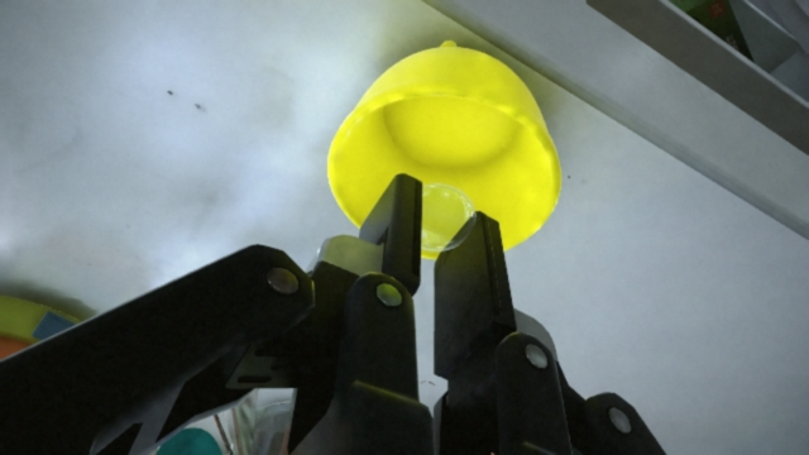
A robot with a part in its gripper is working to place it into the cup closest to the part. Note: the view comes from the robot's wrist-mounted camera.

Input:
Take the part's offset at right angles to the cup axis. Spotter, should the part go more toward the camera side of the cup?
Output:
Yes
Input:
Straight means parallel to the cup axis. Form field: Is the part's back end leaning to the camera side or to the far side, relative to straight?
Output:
The back end leans 9.9° to the camera side.
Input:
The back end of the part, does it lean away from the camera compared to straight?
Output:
No
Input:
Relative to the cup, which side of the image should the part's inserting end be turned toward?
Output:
Right
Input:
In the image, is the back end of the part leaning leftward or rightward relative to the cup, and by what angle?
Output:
Rightward, 5.3°
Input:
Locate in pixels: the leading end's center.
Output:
[436, 211]
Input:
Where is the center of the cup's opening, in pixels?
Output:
[440, 188]
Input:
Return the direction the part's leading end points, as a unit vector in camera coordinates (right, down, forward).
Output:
[0.04, -0.62, 0.79]
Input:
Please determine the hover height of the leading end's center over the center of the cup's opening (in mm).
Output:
4.8 mm
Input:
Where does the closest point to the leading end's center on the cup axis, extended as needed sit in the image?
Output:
[438, 201]
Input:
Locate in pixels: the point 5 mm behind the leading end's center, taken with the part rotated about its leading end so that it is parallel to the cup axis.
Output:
[434, 226]
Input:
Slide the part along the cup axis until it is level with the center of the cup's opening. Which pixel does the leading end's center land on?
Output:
[438, 198]
